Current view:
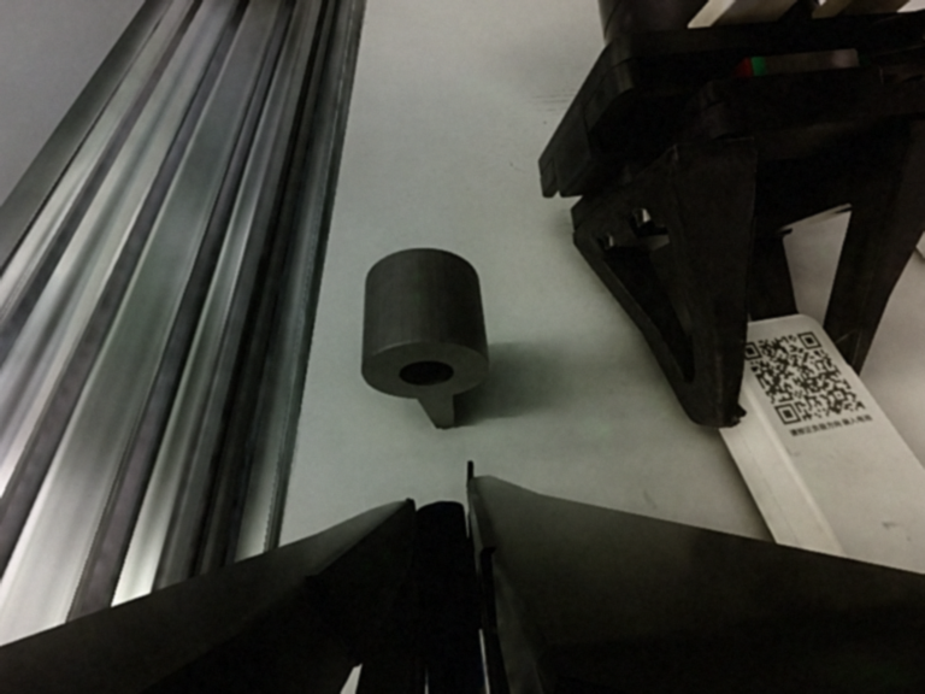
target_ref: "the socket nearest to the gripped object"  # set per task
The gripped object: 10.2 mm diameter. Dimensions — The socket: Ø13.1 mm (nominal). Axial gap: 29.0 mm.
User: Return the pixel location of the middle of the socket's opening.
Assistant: (426, 374)

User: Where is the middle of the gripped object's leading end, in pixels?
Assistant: (439, 502)

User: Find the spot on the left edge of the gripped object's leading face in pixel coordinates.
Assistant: (416, 505)

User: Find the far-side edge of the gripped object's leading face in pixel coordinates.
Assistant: (439, 509)

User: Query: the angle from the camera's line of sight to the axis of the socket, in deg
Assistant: 64°

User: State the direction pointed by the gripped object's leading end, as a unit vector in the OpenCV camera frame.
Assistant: [-0.13, -0.80, 0.58]

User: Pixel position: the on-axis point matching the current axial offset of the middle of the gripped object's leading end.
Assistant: (431, 499)

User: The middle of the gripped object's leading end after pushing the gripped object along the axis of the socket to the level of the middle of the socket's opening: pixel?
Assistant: (433, 380)

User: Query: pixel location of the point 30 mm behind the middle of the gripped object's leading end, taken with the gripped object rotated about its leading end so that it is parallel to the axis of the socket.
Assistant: (448, 678)

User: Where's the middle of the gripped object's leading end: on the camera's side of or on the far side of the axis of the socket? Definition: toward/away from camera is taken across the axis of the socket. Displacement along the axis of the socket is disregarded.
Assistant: far side

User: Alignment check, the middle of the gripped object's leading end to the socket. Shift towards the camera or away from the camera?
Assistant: towards

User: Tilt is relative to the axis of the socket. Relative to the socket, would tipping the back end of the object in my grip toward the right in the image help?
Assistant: No

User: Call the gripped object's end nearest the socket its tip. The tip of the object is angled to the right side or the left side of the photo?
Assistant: It is angled to the left side.

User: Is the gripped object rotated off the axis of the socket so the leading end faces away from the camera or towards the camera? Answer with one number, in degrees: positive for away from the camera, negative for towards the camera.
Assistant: 6

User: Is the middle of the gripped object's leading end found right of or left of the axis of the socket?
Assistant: right
